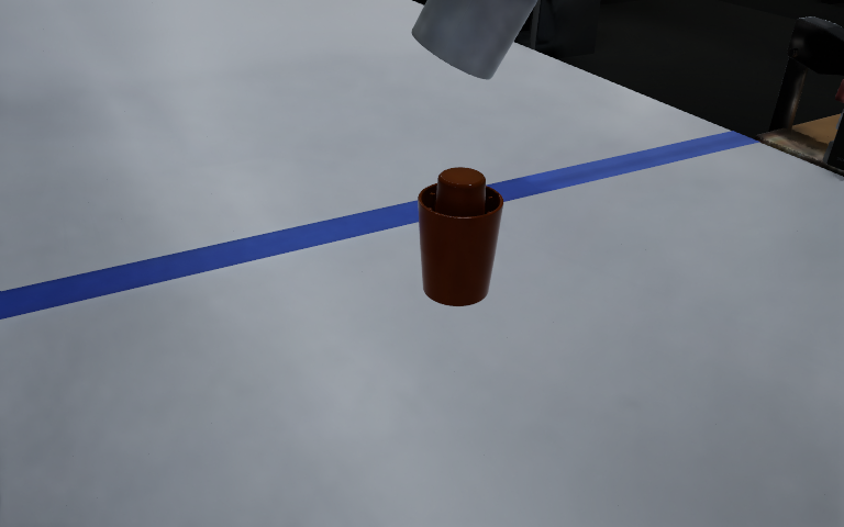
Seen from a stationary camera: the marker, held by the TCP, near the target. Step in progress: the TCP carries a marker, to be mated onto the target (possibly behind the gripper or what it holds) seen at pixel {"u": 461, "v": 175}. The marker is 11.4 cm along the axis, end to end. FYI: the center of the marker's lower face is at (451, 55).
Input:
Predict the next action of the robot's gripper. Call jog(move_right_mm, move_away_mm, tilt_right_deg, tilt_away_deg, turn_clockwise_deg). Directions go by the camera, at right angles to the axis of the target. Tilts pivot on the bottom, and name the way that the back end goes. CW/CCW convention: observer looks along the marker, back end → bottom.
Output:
jog(3.2, 1.5, -27, -3, 0)
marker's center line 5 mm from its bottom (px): (464, 31)
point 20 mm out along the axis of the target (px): (466, 80)
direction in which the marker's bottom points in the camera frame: [-0.48, 0.77, 0.43]
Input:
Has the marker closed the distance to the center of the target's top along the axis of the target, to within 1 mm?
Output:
no
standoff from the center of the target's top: 25.2 mm
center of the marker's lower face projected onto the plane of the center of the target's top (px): (446, 177)
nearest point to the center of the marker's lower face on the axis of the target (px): (468, 53)
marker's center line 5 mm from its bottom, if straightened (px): (452, 28)
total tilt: 27°
